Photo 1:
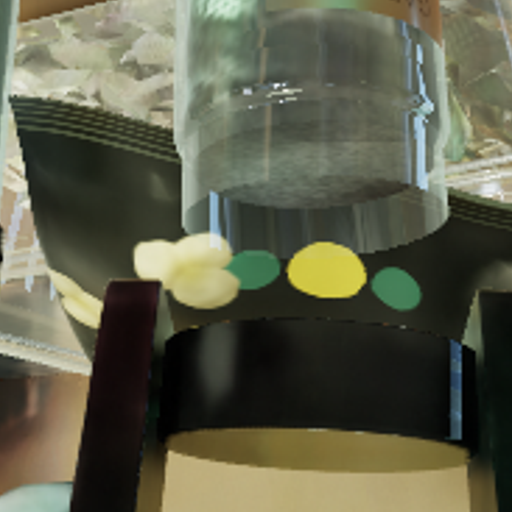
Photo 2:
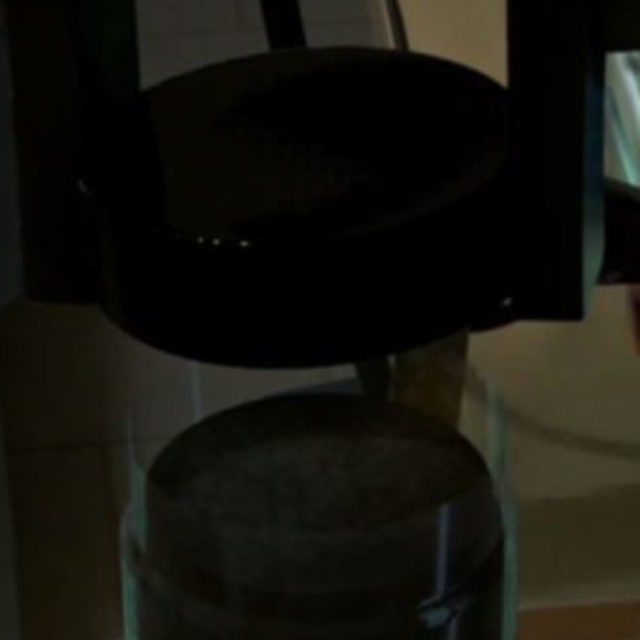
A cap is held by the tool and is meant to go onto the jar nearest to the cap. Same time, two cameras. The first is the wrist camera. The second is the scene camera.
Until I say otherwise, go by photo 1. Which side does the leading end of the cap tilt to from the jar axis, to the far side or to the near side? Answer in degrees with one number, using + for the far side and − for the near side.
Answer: 2
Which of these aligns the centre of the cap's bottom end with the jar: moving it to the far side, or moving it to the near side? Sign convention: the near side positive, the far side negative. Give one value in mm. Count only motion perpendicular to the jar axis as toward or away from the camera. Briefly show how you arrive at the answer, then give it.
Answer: Photo 1: leading end at (322, 357), jar at (313, 169)
Photo 2: leading end at (315, 257), jar at (318, 488)
Let g be the gap along the axis, d the offset away from photo 1's camera, and s the offset to the right in photo 1
s ≈ 0.2 mm
In photo 1 it looks 26.6 mm out along the axis: 0.93 g + 0.36 d = 26.6
In photo 2 it looks 22.9 mm out along the axis: 0.82 g - 0.57 d - 0.1 s = 22.9
Solving: g = 28.4 mm, d = 0.6 mm
Answer: 0.6
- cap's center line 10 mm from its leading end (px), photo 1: (318, 430)
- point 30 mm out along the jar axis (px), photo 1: (321, 369)
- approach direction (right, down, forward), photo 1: [-0.04, -0.92, 0.39]
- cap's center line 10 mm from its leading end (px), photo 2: (305, 167)
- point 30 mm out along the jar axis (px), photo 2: (313, 240)
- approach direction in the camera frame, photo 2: [-0.01, 0.81, 0.58]
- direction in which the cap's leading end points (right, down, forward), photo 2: [0.07, 0.84, 0.54]
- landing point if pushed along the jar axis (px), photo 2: (319, 491)
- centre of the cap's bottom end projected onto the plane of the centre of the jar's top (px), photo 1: (314, 170)
